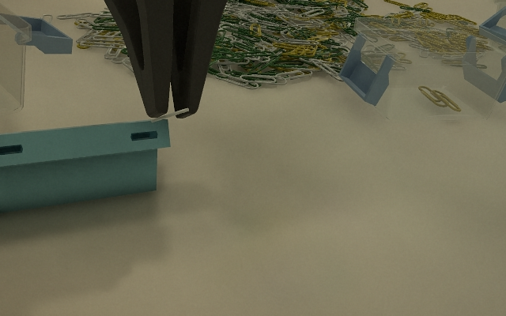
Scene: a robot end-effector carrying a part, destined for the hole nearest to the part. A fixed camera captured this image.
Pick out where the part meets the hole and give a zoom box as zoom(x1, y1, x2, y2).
zoom(100, 60, 200, 160)
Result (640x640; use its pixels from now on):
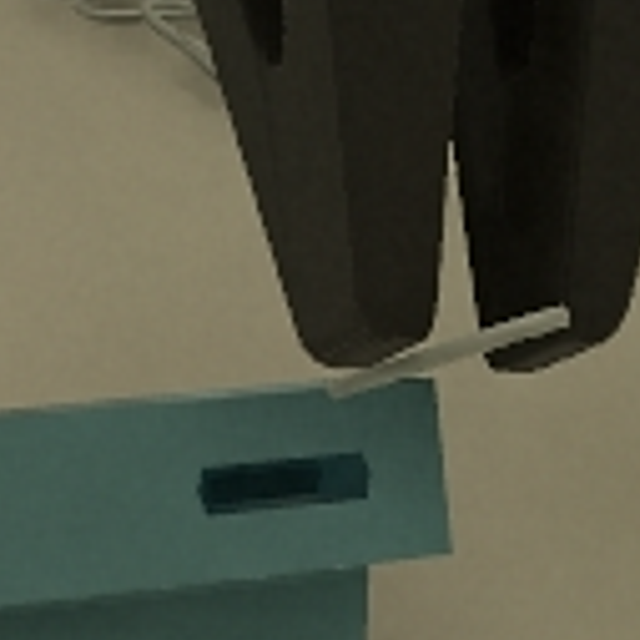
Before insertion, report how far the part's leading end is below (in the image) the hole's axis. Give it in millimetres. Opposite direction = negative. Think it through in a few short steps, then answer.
Leading end at (375, 377), hole at (285, 483)
Gap along the axis ≈ 1.2 mm
Pushed straight in, it lands at (370, 377)
Its miss has a component of 106.0 px up in the image
Scale that way ≈ 18.04 px/mm
Offset = 106.0 / 18.04 = 5.9 mm
Final answer: -5.9
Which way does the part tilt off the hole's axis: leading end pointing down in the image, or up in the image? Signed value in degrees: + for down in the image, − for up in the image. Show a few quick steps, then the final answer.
Leading end at (375, 377)
20 mm back along its center line: (480, 342)
If it were straight, that would be at (482, 377)
The difference has a component of 34.6 px up in the image
At about 19.86 px/mm, that's 34.6 / 19.86 = 1.7 mm
Its rear end leans asin(1.7 / 20) = 5° that way, so its leading end points down in the image
Final answer: 5
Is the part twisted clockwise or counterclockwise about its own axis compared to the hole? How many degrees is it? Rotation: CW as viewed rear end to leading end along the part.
Counterclockwise, 12 degrees
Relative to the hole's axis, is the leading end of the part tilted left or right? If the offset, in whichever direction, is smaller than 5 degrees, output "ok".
ok
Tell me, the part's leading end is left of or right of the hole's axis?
Right
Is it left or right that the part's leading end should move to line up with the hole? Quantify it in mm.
Left, 4.9 mm
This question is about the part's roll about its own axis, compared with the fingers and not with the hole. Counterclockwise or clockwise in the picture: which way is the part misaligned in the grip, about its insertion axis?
counterclockwise
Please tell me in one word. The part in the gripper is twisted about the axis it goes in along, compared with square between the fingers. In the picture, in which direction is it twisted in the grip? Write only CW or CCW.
CCW
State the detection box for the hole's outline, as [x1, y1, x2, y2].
[198, 452, 370, 515]
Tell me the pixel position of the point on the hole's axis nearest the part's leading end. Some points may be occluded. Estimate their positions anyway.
(290, 484)
